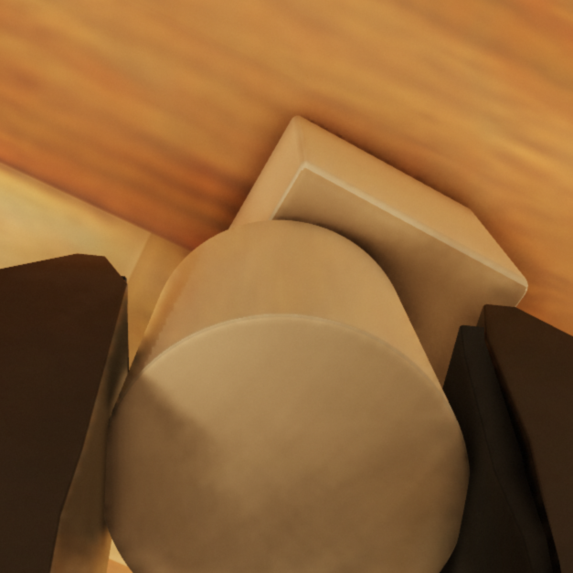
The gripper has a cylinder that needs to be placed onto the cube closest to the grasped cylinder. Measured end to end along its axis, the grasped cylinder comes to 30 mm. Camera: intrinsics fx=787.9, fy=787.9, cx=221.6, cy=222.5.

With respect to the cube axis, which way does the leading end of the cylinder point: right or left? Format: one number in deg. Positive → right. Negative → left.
-1
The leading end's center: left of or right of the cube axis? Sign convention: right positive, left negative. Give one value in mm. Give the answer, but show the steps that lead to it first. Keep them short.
Leading end at (277, 342), cube at (351, 329)
Gap along the axis ≈ 2.3 mm
Pushed straight on, it lands at (277, 332)
Its miss has a component of 73.9 px left
Scale that way ≈ 8.62 px/mm
Offset = 73.9 / 8.62 = 8.6 mm
Answer: -8.6
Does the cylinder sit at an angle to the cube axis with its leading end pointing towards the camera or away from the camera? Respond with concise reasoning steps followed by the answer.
Leading end at (277, 342)
20 mm back along its center line: (279, 428)
If it were straight, that would be at (280, 444)
The difference has a component of 16.2 px towards the camera
At about 9.6 px/mm, that's 16.2 / 9.6 = 1.7 mm
Its tail end leans asin(1.7 / 20) = 5° that way, so its leading end points away from the camera
Answer: Away
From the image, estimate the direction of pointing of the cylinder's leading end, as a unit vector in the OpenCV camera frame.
[0.06, -0.24, 0.97]
